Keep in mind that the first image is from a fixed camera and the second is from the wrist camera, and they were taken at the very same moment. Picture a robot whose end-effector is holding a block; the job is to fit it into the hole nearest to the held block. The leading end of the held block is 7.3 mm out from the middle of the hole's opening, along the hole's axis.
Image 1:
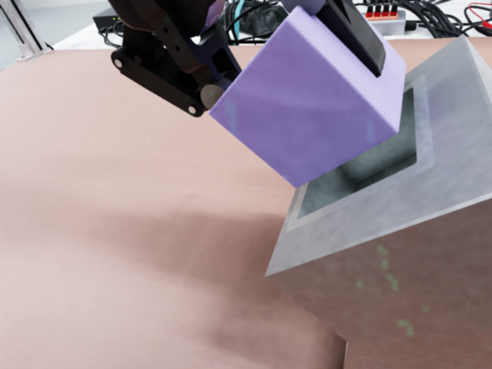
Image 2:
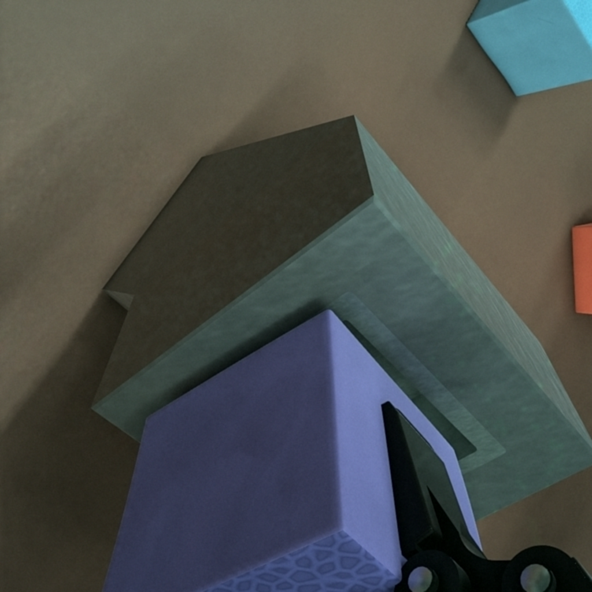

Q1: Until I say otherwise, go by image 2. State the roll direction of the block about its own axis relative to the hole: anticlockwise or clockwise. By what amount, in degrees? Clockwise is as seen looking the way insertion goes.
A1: clockwise, 4°
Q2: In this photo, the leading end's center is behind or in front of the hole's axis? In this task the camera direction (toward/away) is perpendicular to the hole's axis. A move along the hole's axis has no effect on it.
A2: in front
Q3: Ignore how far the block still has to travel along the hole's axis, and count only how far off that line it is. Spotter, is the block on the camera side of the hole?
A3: Yes
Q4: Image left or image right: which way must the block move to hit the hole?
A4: Image right
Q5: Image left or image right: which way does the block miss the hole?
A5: Image left
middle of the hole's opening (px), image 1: (354, 154)
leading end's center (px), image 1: (350, 128)
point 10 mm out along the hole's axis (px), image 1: (341, 140)
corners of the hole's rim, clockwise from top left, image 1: (319, 149), (413, 86), (416, 162), (295, 221)
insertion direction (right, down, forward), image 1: [0.74, 0.64, 0.23]
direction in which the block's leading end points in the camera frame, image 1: [0.75, 0.62, 0.23]
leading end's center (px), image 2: (303, 433)
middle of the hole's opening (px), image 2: (329, 441)
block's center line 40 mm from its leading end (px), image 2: (304, 567)
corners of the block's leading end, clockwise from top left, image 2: (144, 415), (329, 305), (455, 449), (283, 529)
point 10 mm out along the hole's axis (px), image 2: (330, 468)
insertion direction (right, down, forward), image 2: [0.00, -0.55, 0.84]
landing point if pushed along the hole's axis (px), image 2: (303, 414)
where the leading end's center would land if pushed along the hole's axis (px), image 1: (359, 138)
